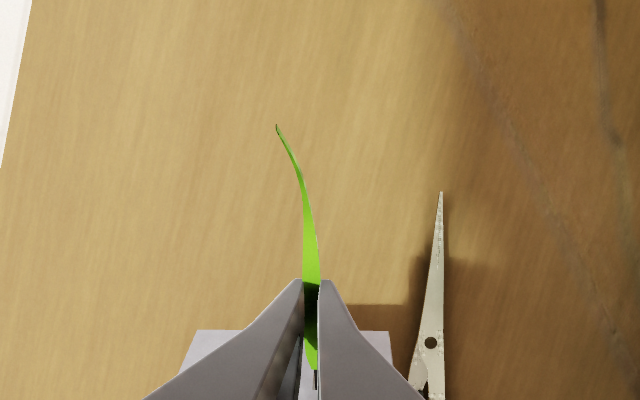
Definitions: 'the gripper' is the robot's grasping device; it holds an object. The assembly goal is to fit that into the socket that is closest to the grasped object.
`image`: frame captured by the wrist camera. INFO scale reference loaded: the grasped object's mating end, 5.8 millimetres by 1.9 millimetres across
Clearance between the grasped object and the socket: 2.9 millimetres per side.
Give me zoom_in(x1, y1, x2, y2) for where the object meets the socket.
zoom_in(270, 270, 400, 400)
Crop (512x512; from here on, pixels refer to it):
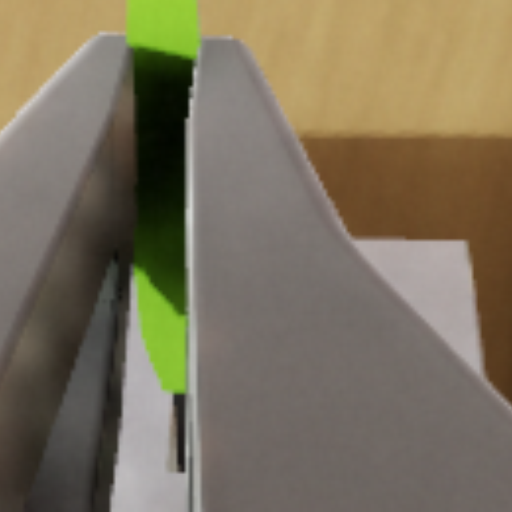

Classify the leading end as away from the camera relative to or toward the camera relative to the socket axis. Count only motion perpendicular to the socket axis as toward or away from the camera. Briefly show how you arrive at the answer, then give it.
Leading end at (176, 381), socket at (242, 431)
Gap along the axis ≈ 3.7 mm
Pushed straight in, it lands at (179, 414)
Its miss has a component of 20.8 px away from the camera
Scale that way ≈ 10.43 px/mm
Offset = 20.8 / 10.43 = 2.0 mm
=> Away

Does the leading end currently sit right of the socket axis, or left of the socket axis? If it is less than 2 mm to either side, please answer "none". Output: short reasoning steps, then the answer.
Leading end at (176, 381), socket at (242, 431)
Gap along the axis ≈ 3.7 mm
Pushed straight in, it lands at (179, 414)
Its miss has a component of 62.6 px left
Scale that way ≈ 12.54 px/mm
Offset = 62.6 / 12.54 = 5.0 mm
=> Left

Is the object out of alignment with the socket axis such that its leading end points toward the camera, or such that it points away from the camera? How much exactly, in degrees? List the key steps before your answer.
If it were straight, the object would be seen about 42° from end-on
It's seen about 34° from end-on
Its back end leans 42 - 34 = 8° toward the camera, so its leading end points away from the camera
=> Away, 8°

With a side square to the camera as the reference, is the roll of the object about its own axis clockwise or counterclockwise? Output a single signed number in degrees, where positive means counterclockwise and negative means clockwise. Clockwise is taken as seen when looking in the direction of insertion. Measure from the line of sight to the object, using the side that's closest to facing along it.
-4

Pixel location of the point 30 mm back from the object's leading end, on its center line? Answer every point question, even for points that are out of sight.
(159, 116)

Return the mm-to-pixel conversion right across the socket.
12.6

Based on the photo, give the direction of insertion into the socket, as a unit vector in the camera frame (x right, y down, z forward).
[0.04, 0.89, 0.44]

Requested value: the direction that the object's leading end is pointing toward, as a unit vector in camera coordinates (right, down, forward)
[0.03, 0.83, 0.55]

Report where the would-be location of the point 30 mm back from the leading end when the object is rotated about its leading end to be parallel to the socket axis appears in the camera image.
(156, 79)
